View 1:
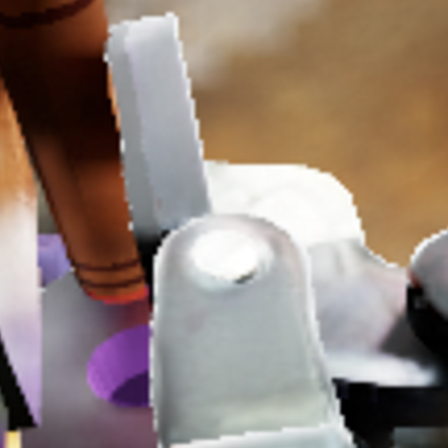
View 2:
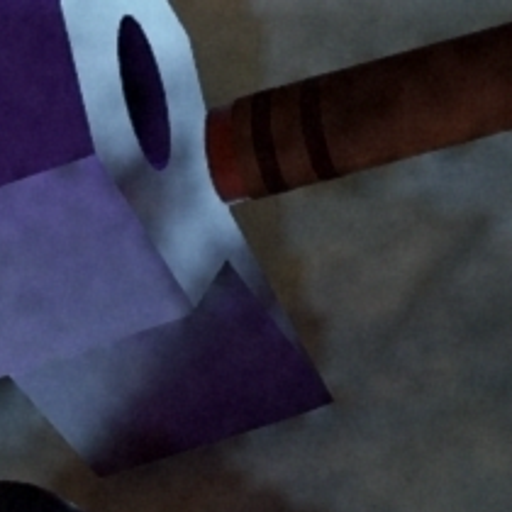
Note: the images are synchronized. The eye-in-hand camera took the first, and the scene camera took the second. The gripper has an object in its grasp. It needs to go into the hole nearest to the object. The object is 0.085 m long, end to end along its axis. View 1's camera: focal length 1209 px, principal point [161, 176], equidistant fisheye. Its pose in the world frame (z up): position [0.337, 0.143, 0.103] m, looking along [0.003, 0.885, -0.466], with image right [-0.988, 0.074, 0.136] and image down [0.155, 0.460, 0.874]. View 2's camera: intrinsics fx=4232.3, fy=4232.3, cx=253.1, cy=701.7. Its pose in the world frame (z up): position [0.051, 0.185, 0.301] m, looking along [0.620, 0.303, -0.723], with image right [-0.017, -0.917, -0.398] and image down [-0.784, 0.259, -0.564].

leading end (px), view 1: [123, 282]
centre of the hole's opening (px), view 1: [149, 365]
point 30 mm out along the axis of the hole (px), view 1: [123, 283]
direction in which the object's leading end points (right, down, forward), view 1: [0.11, 0.53, 0.84]
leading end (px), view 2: [213, 157]
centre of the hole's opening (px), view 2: [144, 92]
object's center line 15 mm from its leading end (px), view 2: [362, 116]
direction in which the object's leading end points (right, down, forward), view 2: [-0.95, 0.23, 0.23]
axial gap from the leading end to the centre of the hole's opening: 1.8 mm
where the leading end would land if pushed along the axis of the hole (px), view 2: [196, 163]
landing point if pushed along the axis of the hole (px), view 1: [125, 287]
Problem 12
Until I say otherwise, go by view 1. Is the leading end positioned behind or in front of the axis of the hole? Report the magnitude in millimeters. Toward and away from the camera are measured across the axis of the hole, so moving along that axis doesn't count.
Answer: 12.3 mm behind
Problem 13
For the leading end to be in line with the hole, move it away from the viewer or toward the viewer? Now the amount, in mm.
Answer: 12.3 mm toward
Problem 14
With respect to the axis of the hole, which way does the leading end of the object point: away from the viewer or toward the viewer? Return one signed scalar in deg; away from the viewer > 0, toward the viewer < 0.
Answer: -5
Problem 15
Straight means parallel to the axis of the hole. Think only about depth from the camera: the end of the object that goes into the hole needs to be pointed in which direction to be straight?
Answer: Away from the camera
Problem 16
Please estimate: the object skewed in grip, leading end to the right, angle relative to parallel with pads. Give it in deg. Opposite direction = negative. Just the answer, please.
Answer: 1
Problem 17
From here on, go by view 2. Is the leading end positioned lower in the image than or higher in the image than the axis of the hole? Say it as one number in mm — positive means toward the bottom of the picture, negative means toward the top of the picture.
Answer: 8.0
